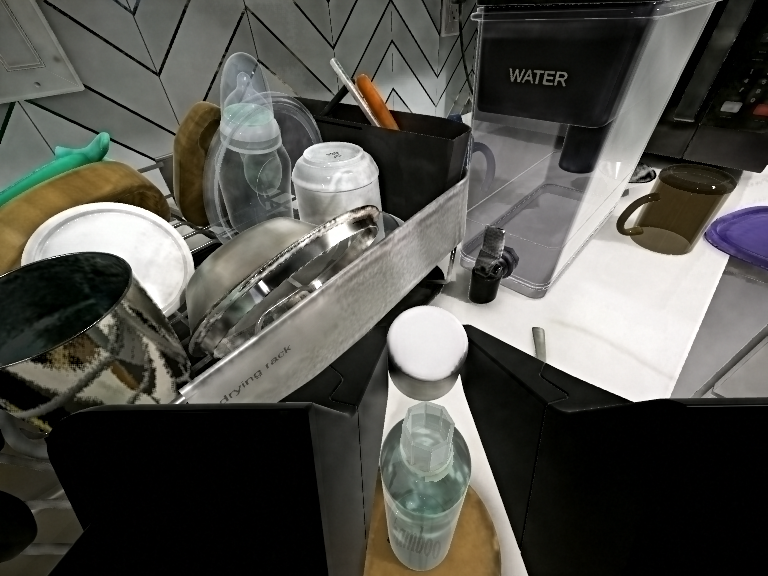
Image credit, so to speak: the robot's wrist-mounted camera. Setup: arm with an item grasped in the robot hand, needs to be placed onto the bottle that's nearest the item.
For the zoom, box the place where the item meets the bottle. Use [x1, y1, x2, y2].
[310, 280, 510, 480]
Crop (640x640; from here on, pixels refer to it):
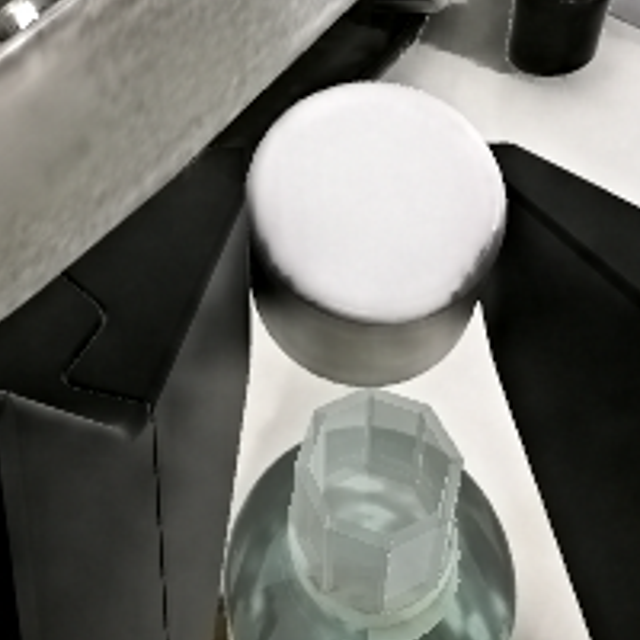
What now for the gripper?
Tilt the item's back end 2° left and 17° to the far side, pivoting on its bottom. Shift the item 3.1 mm right and 10.3 mm to the near side. Then slide it straight on.
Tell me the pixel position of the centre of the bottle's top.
[379, 462]
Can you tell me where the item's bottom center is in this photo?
[362, 273]
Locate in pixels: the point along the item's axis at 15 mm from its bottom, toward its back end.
[371, 218]
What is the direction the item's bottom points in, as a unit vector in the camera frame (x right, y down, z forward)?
[0.05, 0.53, 0.85]
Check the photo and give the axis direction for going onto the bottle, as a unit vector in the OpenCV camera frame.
[0.05, 0.75, 0.66]
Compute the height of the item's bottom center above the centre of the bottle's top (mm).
19.0
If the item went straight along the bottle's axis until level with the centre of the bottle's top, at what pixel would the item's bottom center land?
[356, 372]
